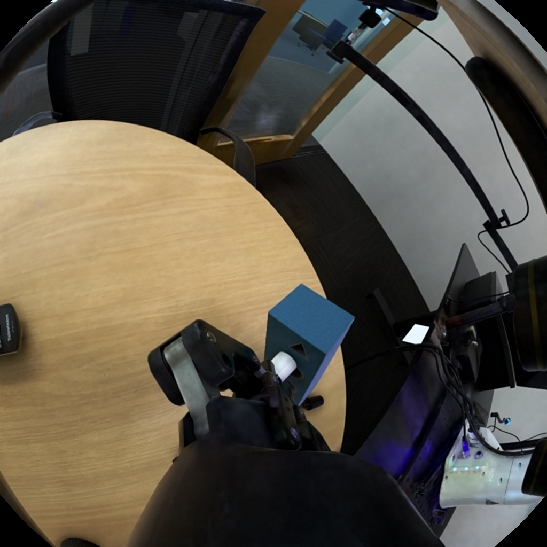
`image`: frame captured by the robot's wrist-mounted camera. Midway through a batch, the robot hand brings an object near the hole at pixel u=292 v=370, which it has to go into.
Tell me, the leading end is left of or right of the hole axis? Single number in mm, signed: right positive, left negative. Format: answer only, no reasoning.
-8.8
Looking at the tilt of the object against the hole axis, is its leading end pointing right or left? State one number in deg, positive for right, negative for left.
0.0
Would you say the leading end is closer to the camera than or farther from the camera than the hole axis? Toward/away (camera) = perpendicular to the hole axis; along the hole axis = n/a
Closer
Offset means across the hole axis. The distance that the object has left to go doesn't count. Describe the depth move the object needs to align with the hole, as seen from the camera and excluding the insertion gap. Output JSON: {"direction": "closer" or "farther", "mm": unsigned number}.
{"direction": "farther", "mm": 12.4}
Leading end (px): (287, 360)
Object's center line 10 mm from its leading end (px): (279, 368)
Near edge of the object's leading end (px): (290, 356)
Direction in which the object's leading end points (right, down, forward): [0.66, -0.49, 0.58]
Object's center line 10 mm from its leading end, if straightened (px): (279, 368)
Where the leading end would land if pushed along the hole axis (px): (289, 358)
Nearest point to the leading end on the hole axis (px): (291, 371)
